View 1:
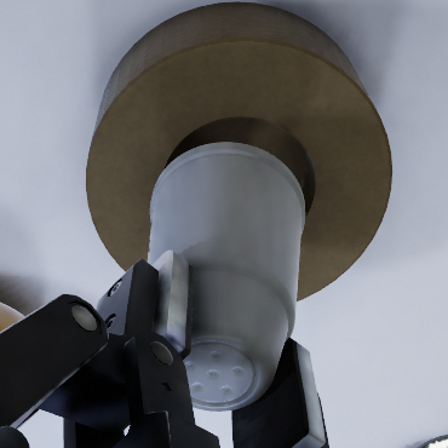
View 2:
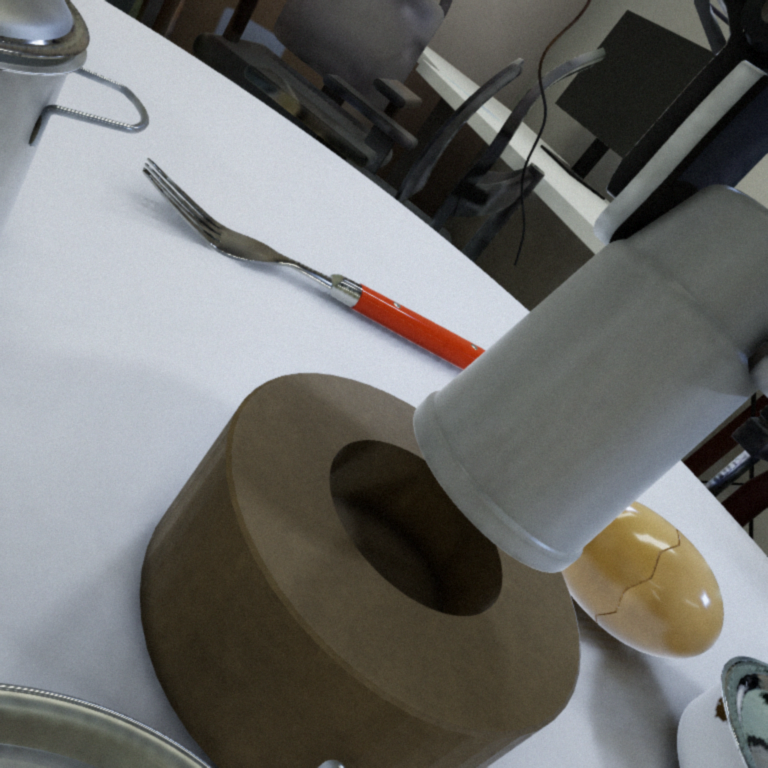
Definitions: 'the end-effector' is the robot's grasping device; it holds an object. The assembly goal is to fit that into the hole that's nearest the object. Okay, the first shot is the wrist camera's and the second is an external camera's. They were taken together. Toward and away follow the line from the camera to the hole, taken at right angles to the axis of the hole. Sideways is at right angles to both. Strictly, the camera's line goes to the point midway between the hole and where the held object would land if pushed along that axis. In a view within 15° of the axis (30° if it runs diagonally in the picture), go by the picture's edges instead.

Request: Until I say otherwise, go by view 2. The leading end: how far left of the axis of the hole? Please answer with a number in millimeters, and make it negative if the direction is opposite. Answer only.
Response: -5.3
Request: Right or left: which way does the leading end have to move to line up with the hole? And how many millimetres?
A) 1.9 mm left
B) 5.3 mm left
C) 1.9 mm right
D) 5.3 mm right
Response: B
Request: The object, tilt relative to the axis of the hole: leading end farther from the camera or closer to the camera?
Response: Closer
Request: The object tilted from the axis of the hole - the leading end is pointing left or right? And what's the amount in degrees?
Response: Left, 3°
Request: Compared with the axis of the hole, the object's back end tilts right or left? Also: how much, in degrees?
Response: Right, 3°
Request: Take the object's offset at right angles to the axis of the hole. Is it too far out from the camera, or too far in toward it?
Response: Too far in toward the camera, 2.0 mm.
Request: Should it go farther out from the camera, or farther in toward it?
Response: Farther out from the camera, 2.0 mm.
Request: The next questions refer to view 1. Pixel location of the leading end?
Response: [227, 207]
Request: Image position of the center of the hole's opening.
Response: [237, 189]
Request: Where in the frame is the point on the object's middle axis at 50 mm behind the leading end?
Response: [217, 316]
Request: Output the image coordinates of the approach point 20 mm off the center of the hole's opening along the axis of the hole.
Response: [241, 219]
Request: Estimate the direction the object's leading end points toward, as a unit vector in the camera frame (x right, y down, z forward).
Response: [0.11, -0.59, 0.80]
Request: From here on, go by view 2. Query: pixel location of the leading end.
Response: [488, 484]
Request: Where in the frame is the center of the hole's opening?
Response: [419, 520]
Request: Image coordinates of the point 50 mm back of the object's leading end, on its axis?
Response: [677, 317]
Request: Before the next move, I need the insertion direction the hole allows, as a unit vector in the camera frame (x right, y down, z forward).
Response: [-0.57, 0.70, 0.43]
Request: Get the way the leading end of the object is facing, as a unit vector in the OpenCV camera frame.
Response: [-0.65, 0.68, 0.34]
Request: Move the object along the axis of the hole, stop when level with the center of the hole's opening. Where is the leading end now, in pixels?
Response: [432, 540]
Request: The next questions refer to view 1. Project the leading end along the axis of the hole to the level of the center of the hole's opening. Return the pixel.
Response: [224, 178]
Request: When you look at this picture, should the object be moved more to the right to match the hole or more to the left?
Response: right
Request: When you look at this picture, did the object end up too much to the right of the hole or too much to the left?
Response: left
